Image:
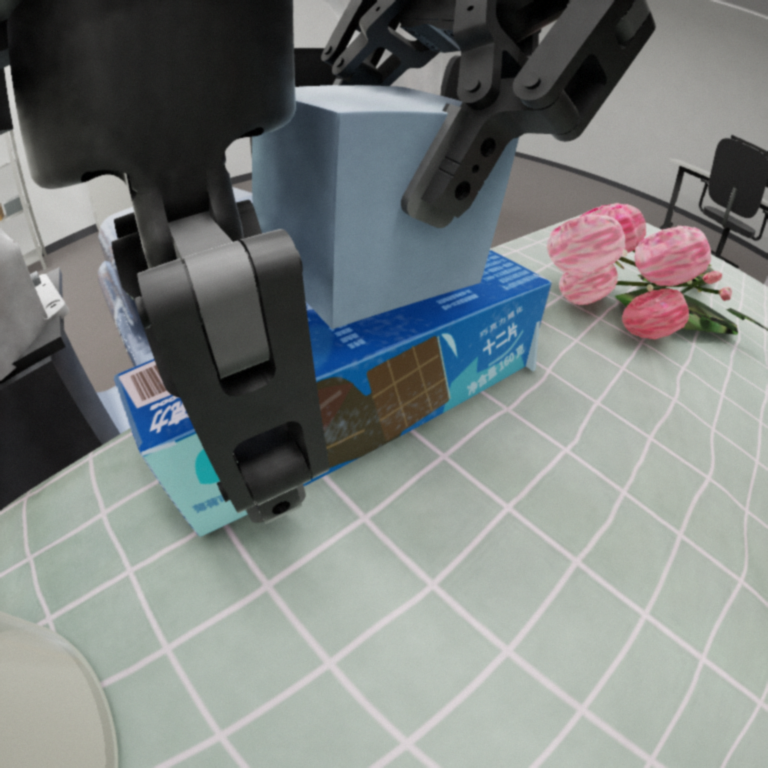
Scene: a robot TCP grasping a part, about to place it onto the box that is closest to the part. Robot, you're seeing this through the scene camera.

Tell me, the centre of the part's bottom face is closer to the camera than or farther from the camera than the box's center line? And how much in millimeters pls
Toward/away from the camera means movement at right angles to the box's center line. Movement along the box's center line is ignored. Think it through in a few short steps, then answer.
Leading end at [362, 260], box at [363, 315]
Gap along the axis ≈ 16.7 mm
Pushed straight on, it lands at [363, 293]
Its miss has a component of 21.6 px farther from the camera
Scale that way ≈ 1.16 px/mm
Offset = 21.6 / 1.16 = 18.6 mm
Final answer: 18.6 mm farther

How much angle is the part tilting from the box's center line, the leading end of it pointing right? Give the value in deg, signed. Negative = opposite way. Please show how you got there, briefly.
Leading end at [362, 260]
50 mm back along its center line: [372, 150]
If it were straight, that would be at [362, 147]
The difference has a component of 9.7 px right
At about 2.64 px/mm, that's 9.7 / 2.64 = 3.7 mm
Its top leans asin(3.7 / 50) = 4° that way, so its leading end points left
Final answer: -4

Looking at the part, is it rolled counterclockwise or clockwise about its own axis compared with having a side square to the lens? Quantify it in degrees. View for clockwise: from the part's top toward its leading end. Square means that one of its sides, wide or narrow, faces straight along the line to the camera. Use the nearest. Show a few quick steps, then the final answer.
Across its leading end, its midline runs from [282, 282] to [429, 245]
Square to the camera, that would run from [277, 256] to [447, 268]
So it's rolled about 33° counterclockwise
Final answer: 33° counterclockwise

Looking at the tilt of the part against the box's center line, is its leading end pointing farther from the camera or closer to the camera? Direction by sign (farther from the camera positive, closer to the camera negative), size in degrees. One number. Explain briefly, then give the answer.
If it were straight, the part would be seen about 65° from end-on
It's seen about 60° from end-on
Its top leans 65 - 60 = 5° closer to the camera, so its leading end points farther from the camera
Final answer: 5

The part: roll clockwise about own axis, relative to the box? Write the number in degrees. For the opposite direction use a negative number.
1
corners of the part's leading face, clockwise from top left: [254, 245], [389, 216], [480, 283], [322, 333]
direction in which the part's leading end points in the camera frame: [-0.09, 0.67, 0.74]
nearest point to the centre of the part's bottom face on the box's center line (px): [363, 279]
